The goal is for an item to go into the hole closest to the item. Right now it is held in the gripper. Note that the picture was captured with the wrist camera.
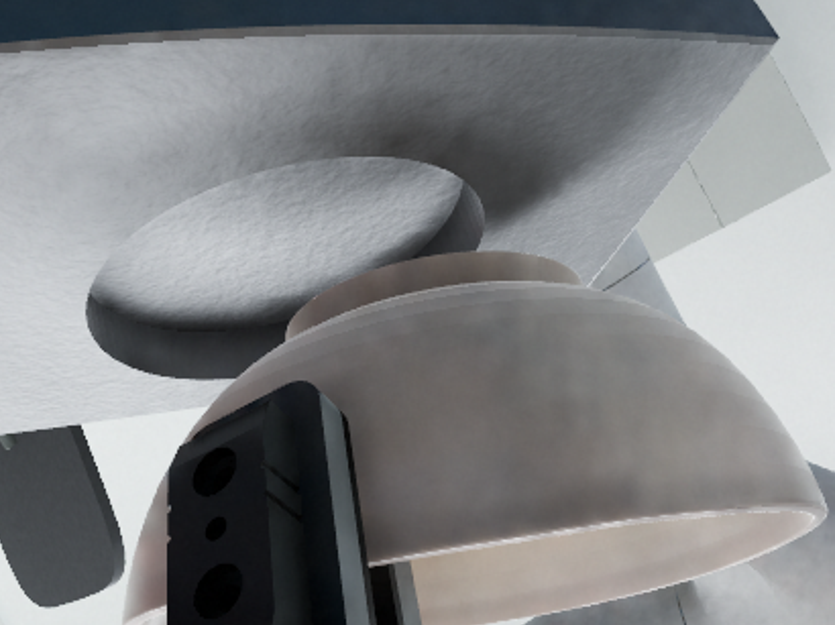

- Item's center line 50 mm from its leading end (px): (478, 584)
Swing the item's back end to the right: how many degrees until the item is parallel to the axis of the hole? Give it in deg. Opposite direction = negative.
9
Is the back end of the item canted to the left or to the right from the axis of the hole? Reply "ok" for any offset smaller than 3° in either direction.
Left
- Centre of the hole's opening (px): (289, 284)
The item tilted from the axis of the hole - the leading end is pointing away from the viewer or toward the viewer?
Toward
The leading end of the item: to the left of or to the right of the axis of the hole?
Right
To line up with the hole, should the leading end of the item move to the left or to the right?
Left
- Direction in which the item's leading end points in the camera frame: [-0.11, -0.92, 0.37]
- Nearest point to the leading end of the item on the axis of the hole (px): (311, 361)
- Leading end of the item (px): (435, 318)
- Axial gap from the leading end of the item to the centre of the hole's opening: 0.0174 m
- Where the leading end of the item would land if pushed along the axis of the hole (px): (408, 242)
